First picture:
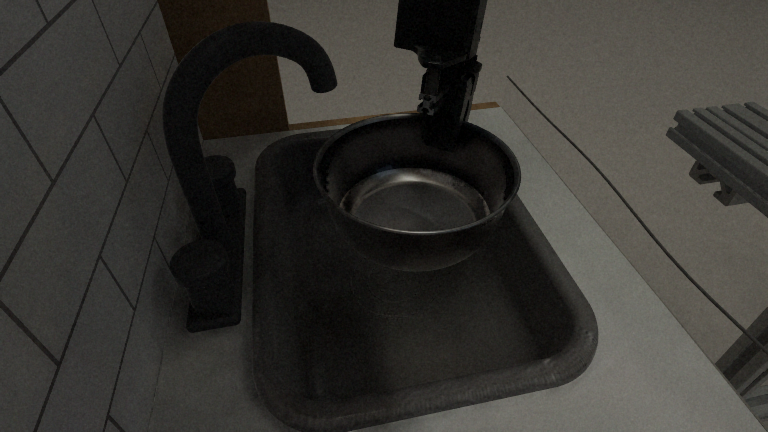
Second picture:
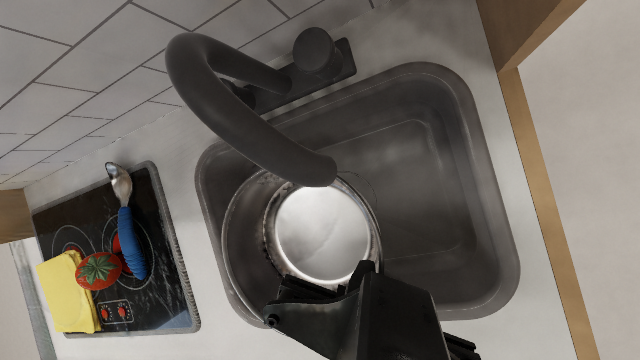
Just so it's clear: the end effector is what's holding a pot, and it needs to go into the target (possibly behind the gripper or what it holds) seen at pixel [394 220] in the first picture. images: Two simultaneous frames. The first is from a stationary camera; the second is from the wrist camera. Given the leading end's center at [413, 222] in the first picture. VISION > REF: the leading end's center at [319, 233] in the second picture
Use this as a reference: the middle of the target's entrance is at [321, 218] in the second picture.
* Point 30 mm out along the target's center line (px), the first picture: [394, 183]
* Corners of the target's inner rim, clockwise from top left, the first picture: [266, 141], [458, 119], [604, 349], [269, 416]
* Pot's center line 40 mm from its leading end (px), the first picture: [415, 172]
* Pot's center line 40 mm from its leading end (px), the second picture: [297, 250]
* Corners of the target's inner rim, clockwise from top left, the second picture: [193, 160], [445, 60], [515, 305], [239, 322]
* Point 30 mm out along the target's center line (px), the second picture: [305, 228]
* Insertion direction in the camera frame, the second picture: [0.38, -0.11, 0.92]
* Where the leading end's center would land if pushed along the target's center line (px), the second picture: [319, 233]
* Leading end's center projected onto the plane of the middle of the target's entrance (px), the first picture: [413, 222]

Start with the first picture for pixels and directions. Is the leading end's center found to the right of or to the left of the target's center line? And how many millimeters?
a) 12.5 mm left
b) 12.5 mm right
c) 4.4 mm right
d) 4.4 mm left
b

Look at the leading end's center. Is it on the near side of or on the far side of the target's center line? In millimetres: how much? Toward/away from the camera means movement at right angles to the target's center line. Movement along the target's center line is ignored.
Near side, 1.7 mm
